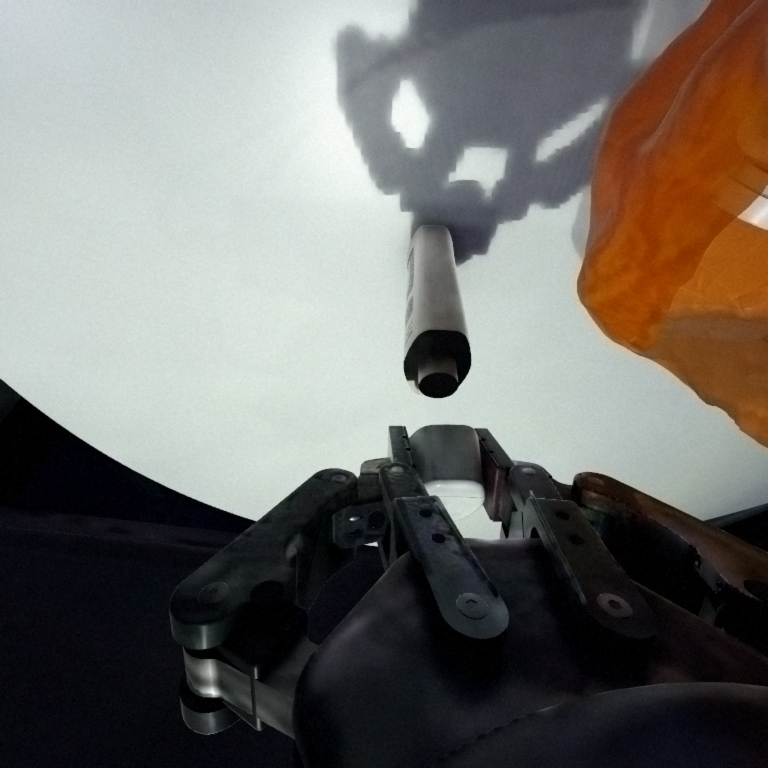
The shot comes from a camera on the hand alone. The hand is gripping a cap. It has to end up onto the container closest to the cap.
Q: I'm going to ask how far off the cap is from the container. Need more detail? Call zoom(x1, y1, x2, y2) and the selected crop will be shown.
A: zoom(330, 360, 540, 570)
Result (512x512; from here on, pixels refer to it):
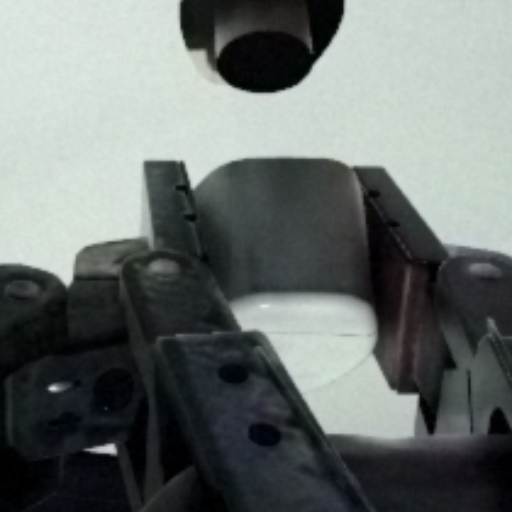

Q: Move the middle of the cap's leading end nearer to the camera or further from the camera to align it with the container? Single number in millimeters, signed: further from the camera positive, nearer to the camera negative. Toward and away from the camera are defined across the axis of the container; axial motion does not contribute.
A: -5.7

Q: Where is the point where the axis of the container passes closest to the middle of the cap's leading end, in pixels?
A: (275, 203)

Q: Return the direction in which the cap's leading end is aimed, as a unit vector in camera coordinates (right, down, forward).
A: [-0.01, -0.82, 0.58]

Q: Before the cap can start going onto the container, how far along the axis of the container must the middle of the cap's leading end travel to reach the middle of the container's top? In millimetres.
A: 30.6 mm

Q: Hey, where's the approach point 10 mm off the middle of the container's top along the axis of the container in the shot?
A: (267, 105)

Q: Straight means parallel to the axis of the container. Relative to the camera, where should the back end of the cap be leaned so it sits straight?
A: Toward the camera

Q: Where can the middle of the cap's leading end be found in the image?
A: (266, 221)

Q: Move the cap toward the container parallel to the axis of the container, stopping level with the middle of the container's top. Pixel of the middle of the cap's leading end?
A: (257, 83)

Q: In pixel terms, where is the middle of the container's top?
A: (264, 63)
